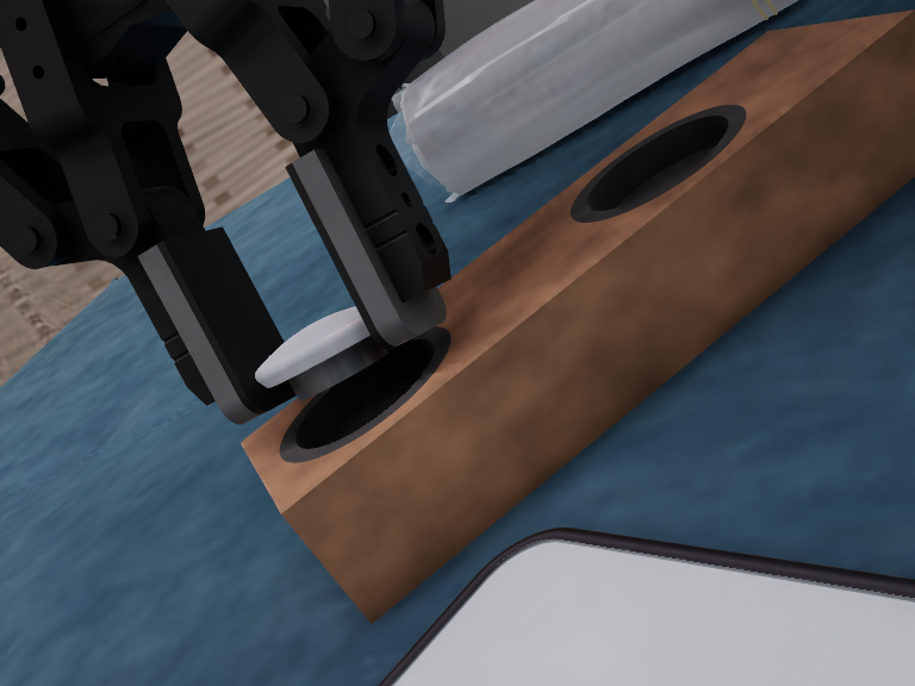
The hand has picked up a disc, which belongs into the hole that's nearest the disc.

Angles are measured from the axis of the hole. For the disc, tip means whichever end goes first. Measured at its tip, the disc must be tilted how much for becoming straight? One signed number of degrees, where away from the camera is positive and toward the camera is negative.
+13.1°
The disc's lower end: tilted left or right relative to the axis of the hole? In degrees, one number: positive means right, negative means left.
-8.5
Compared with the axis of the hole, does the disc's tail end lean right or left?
right
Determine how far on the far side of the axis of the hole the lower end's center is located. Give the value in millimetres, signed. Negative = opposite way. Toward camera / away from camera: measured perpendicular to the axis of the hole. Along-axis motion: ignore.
-1.1
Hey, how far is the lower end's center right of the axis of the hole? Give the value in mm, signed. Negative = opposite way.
-1.3
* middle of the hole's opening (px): (364, 392)
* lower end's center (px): (343, 376)
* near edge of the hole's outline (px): (380, 413)
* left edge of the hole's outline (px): (296, 443)
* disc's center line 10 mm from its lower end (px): (318, 331)
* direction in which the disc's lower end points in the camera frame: [0.47, 0.88, 0.08]
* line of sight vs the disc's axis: 86.7°
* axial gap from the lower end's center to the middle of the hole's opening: 5.3 mm
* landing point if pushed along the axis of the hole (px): (359, 397)
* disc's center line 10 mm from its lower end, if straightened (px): (313, 336)
